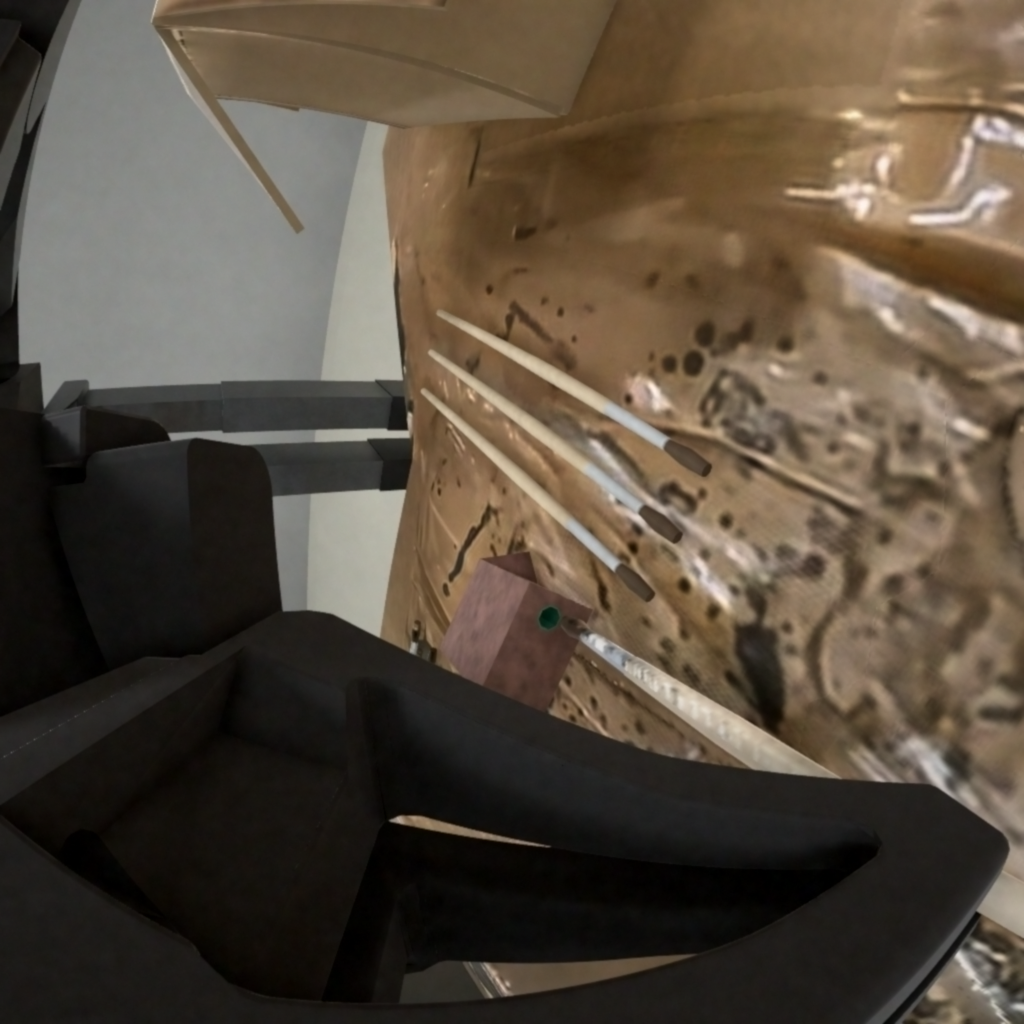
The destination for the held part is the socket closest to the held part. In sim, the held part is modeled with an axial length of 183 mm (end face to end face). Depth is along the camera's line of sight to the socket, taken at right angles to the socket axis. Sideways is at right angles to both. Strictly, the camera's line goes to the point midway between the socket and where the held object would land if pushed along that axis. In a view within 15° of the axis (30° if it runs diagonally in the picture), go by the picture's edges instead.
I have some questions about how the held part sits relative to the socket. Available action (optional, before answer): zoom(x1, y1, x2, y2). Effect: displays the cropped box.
zoom(520, 570, 640, 690)
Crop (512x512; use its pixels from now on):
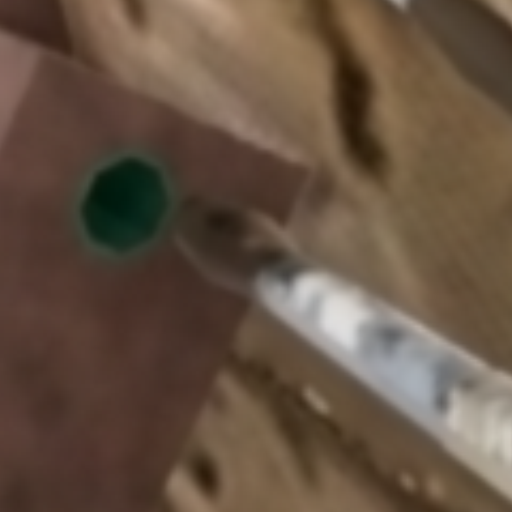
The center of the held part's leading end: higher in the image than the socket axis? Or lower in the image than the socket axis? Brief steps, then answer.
Leading end at (200,221), socket at (124,205)
Gap along the axis ≈ 9.9 mm
Pushed straight in, it lands at (136,187)
Its miss has a component of 21.5 px up in the image
Scale that way ≈ 13.76 px/mm
Offset = 21.5 / 13.76 = 1.6 mm
So: higher
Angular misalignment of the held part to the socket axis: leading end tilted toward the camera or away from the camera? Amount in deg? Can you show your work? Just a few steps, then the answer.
If it were straight, the held part would be seen about 32° from end-on
It's seen about 23° from end-on
Its back end leans 32 - 23 = 9° toward the camera, so its leading end points away from the camera
So: away, 9°
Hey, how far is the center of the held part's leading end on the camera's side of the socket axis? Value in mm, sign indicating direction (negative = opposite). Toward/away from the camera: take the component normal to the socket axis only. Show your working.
Leading end at (200,221), socket at (124,205)
Gap along the axis ≈ 9.9 mm
Pushed straight in, it lands at (136,187)
Its miss has a component of 1.4 px away from the camera
Scale that way ≈ 11.86 px/mm
Offset = 1.4 / 11.86 = 0.1 mm
So: -0.1
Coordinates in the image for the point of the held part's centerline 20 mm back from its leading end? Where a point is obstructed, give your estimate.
(306,295)
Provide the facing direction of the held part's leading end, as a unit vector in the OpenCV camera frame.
[-0.23, -0.03, 0.97]
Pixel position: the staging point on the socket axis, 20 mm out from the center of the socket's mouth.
(259,281)
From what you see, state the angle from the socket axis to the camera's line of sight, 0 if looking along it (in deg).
30°
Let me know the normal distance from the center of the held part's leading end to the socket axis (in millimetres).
1.6 mm
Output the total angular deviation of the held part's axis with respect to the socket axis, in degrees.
9°
